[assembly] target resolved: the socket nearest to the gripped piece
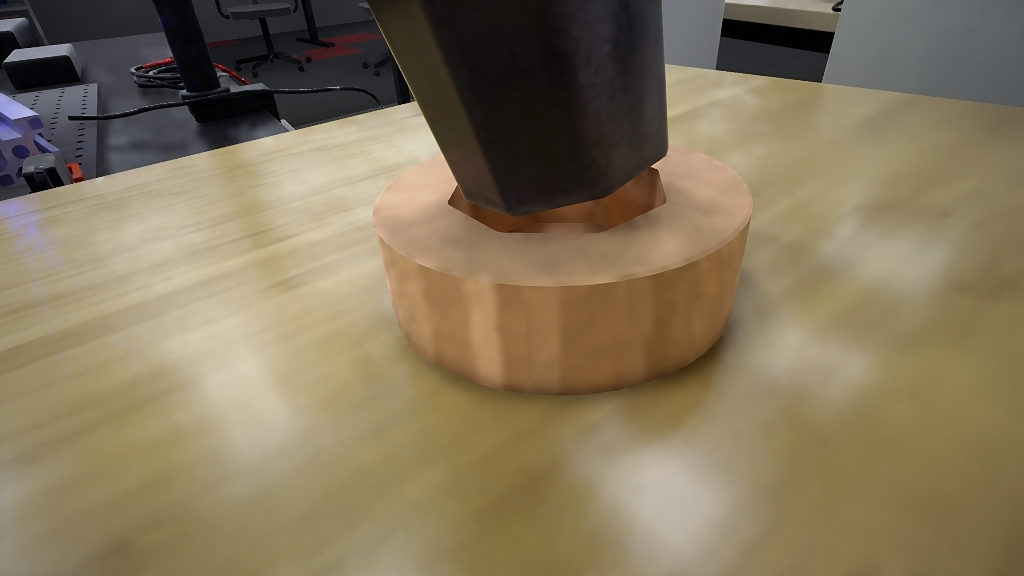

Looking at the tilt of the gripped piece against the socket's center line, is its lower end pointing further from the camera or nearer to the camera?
Further
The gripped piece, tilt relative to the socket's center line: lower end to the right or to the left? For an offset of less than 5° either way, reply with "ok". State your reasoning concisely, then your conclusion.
Lower end at (564, 163)
30 mm back along its center line: (531, 41)
If it were straight, that would be at (562, 34)
The difference has a component of 31.2 px to the left
At about 4.5 px/mm, that's 31.2 / 4.5 = 6.9 mm
Its top leans asin(6.9 / 30) = 13° that way, so its lower end points to the right
Answer: Right
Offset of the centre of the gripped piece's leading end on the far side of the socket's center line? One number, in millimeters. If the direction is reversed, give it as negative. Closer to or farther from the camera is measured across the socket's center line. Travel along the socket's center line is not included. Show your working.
Lower end at (564, 163), socket at (556, 185)
Gap along the axis ≈ 7.8 mm
Pushed straight in, it lands at (564, 192)
Its miss has a component of 7.1 px nearer to the camera
Scale that way ≈ 1.46 px/mm
Offset = 7.1 / 1.46 = 4.9 mm
Answer: -4.9
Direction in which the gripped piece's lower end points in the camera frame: [0.29, 0.78, 0.55]
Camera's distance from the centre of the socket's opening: 14.6 cm
